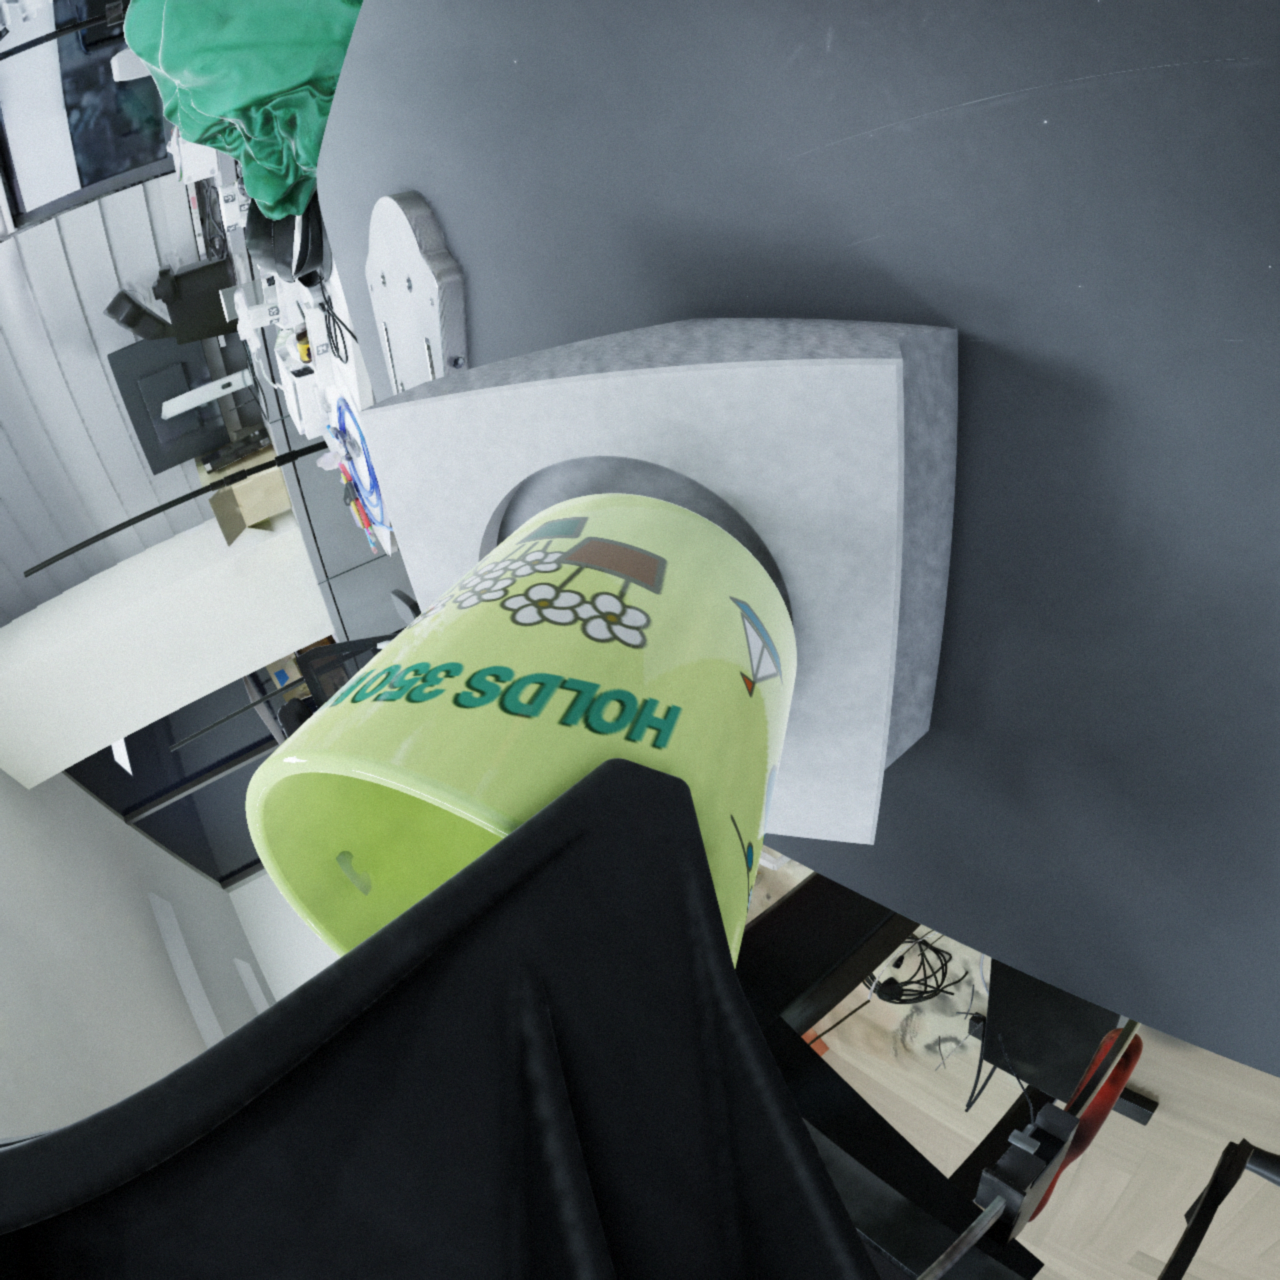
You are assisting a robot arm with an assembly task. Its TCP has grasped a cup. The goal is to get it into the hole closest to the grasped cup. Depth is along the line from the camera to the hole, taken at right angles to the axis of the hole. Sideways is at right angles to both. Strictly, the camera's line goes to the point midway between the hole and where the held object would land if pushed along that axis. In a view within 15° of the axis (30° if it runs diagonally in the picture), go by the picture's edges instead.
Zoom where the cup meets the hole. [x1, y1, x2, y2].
[400, 300, 1060, 960]
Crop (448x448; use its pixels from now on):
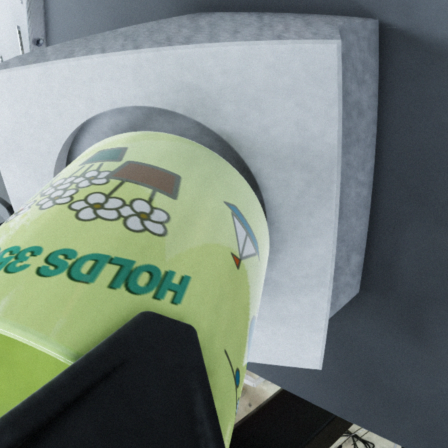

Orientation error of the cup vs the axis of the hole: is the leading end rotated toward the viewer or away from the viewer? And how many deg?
3 degrees away

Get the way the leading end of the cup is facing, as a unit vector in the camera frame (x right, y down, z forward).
[0.29, -0.52, 0.80]

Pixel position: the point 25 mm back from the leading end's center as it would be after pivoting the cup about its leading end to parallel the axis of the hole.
(134, 274)

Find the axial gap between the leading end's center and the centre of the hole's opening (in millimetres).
6.1

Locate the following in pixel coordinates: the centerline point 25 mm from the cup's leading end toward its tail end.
(137, 272)

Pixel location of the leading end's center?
(159, 233)

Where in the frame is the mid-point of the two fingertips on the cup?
(152, 330)

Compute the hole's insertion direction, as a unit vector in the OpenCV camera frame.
[0.33, -0.55, 0.77]

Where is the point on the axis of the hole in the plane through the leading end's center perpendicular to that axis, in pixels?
(146, 223)

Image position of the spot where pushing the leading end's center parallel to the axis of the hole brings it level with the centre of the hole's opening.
(164, 225)

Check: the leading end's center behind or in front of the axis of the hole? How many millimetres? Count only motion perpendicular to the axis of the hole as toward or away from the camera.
0.9 mm behind

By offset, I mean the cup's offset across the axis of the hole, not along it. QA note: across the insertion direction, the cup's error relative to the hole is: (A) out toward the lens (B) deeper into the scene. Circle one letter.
B

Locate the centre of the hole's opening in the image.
(152, 215)

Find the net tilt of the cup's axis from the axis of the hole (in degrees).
3

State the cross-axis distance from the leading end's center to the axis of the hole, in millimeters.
6.2
